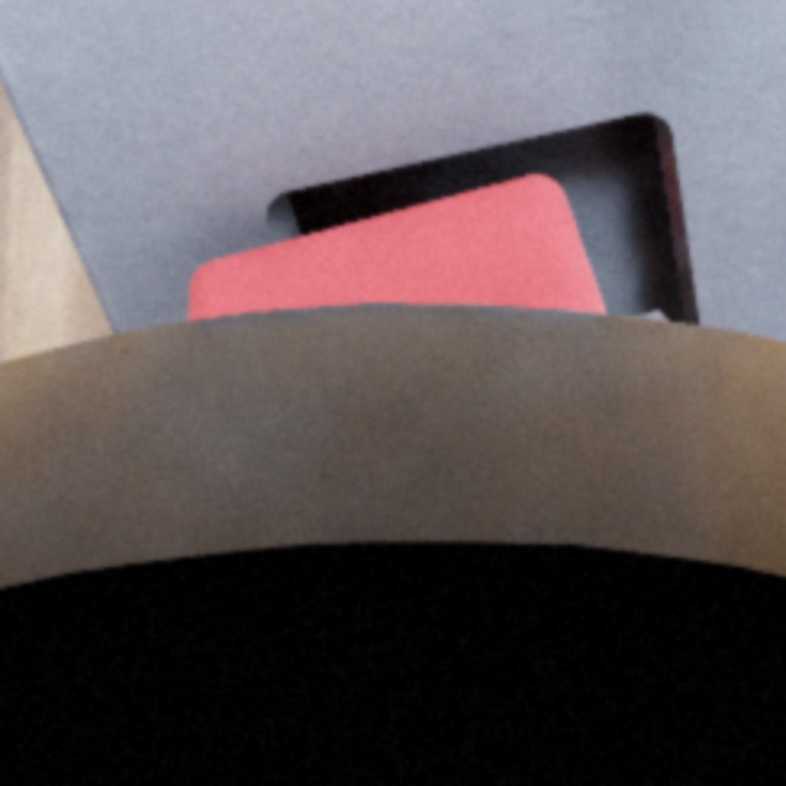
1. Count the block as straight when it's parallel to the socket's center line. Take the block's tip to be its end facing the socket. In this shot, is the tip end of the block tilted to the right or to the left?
It's tilted to the left.
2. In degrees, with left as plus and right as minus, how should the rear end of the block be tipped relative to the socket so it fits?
+3°
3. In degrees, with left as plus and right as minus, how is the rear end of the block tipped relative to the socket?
-3°
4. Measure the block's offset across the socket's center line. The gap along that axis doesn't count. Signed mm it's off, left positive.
10 mm
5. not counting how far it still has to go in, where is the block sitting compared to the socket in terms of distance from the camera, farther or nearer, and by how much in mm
farther, 2 mm
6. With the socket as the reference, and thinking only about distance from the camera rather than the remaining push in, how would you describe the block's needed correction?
Closer to the camera
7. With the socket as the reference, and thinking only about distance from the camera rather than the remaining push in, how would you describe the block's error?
Further from the camera than the target
